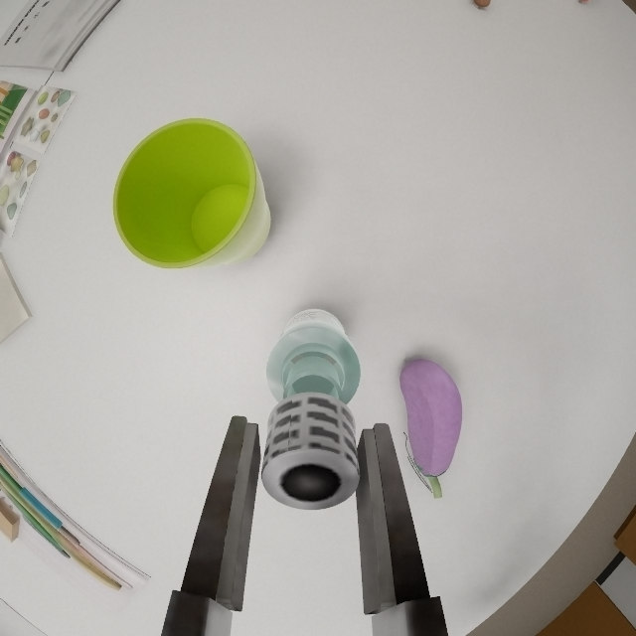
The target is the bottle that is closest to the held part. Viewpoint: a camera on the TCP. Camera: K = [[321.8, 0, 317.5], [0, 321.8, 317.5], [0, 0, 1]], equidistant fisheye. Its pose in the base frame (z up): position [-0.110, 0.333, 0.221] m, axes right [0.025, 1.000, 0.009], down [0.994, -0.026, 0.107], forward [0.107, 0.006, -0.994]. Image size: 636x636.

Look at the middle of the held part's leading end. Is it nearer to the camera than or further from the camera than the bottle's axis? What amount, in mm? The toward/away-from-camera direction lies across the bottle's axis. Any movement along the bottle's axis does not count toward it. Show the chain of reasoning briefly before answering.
Leading end at (311, 428), bottle at (312, 399)
Gap along the axis ≈ 9.5 mm
Pushed straight on, it lands at (311, 416)
Its miss has a component of 16.8 px further from the camera
Scale that way ≈ 2.72 px/mm
Offset = 16.8 / 2.72 = 6.2 mm
Final answer: 6.2 mm further
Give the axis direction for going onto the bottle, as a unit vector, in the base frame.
[0.00, 0.00, -1.00]
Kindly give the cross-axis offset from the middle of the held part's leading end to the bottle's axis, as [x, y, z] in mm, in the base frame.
[-6.1, 0.5, 0.0]
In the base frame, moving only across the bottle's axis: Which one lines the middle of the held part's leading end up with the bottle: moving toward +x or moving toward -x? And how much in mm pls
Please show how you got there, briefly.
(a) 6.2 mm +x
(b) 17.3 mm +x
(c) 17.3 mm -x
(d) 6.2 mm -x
Move to the right ≈ 0.2 mm, along [0.05, 1.00, 0.00]
Move further from the camera ≈ -6.2 mm, along [1.00, -0.05, 0.00]
x: 0.2 × 0.05 + -6.2 × 1.0 = -6.2 mm
Final answer: d
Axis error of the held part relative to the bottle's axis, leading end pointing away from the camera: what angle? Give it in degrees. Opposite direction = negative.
-14
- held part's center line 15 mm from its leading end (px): (310, 462)
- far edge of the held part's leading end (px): (310, 458)
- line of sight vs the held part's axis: 39°
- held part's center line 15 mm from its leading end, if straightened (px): (310, 451)
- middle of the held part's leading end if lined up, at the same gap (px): (312, 410)
